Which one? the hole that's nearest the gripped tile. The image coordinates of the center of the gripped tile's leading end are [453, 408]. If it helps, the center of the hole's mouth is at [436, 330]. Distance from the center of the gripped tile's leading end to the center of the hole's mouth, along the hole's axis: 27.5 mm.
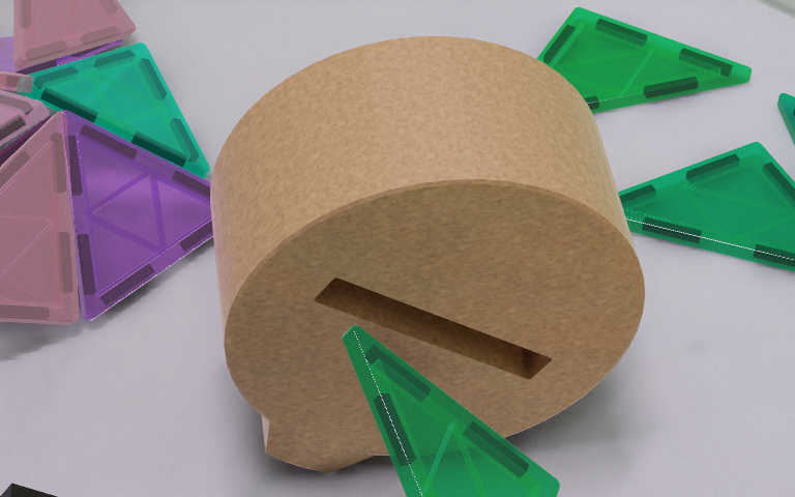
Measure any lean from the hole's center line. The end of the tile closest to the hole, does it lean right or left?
It leans right.
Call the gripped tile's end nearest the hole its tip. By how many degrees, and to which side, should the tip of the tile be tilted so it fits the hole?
21° to the left
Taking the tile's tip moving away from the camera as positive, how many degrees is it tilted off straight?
18°
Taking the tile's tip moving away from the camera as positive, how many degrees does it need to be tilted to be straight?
-18°
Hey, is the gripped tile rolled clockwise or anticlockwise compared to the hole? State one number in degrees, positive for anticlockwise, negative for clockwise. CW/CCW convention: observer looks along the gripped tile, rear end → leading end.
+1
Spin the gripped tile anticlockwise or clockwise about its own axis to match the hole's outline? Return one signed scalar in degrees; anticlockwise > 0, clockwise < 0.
-1
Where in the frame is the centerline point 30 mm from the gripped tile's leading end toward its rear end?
[424, 479]
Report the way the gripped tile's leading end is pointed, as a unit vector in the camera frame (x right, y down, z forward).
[0.27, -0.53, 0.80]
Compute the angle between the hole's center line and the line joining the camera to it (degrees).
51 degrees
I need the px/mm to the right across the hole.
3.6
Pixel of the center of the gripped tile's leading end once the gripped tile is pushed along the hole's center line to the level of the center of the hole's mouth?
[438, 329]
